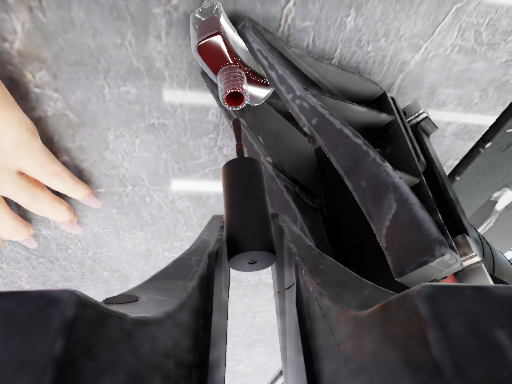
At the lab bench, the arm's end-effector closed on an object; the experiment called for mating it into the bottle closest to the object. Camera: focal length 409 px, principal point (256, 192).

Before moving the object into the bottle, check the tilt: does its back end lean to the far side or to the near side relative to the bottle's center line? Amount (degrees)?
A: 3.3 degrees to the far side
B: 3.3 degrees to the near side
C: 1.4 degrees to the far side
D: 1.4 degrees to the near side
A
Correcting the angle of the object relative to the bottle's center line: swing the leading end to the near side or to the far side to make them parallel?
far side
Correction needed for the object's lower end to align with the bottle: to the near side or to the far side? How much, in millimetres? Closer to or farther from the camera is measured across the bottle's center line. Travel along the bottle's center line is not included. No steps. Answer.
5 mm to the near side
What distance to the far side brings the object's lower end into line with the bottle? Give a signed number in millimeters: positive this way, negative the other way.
-5
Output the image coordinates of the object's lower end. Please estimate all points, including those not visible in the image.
(236, 120)
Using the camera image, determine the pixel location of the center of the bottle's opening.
(234, 99)
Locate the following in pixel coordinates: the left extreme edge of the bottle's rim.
(225, 100)
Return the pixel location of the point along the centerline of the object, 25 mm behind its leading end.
(241, 170)
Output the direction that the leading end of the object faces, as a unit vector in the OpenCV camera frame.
[-0.11, -0.81, 0.57]
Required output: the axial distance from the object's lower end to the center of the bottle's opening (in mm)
7
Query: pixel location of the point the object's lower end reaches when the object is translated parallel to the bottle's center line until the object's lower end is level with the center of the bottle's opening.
(235, 108)
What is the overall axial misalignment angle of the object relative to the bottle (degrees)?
3.3
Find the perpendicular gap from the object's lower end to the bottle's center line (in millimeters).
5
